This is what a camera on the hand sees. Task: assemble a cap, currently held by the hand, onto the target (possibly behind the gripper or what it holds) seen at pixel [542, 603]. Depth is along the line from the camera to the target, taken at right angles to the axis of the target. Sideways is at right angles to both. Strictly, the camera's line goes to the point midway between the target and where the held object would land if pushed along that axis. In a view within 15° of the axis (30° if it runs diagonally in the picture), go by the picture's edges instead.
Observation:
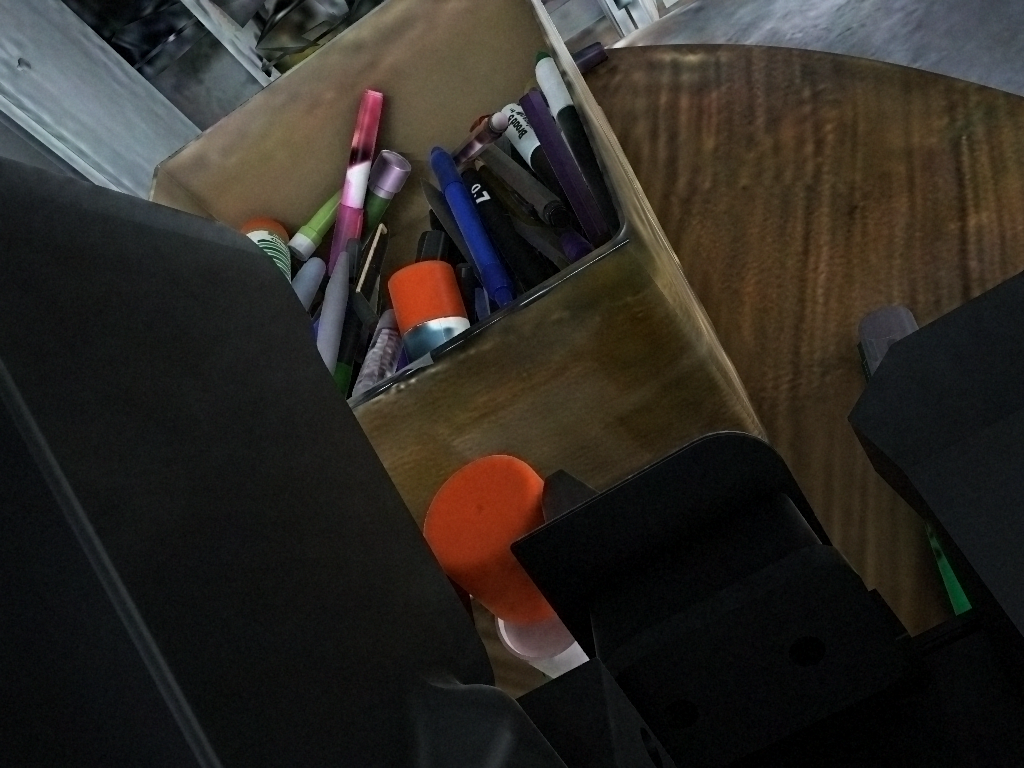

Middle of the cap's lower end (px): (535, 565)
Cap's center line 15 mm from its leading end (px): (498, 530)
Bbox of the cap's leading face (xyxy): [481, 509, 592, 625]
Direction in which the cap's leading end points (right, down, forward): [0.49, 0.59, 0.64]
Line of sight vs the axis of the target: 35°
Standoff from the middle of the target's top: 3 mm
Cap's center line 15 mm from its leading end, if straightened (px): (497, 536)
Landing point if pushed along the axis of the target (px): (542, 570)
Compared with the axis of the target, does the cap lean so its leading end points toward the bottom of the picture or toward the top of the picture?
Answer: Down
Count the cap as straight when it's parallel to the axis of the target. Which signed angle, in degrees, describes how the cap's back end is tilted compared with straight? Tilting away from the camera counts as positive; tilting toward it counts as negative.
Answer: +3°
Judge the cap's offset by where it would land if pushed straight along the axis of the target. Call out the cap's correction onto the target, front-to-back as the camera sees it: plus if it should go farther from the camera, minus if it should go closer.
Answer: -5 mm
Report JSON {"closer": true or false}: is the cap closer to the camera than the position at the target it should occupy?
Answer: {"closer": false}
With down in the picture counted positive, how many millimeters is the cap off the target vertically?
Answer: -6 mm
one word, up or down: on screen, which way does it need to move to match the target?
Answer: down
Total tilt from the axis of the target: 5°
